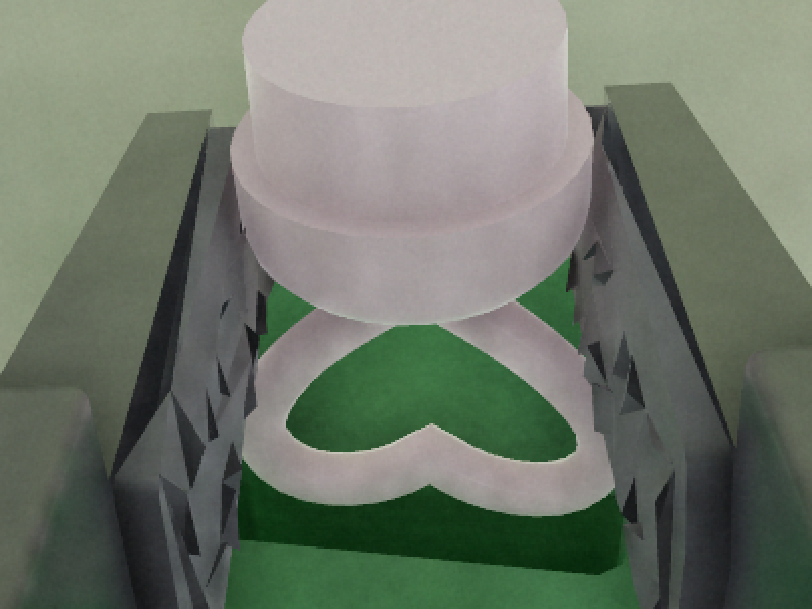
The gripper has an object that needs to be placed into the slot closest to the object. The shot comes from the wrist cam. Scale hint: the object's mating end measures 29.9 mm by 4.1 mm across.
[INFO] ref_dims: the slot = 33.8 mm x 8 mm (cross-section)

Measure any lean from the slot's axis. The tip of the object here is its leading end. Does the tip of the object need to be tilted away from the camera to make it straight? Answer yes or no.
yes

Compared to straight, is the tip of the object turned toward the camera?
Yes

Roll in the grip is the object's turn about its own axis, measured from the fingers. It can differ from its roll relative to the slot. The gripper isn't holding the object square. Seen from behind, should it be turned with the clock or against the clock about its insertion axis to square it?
It should be turned against the clock.

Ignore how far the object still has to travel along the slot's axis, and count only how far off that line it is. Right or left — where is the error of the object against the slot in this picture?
Right
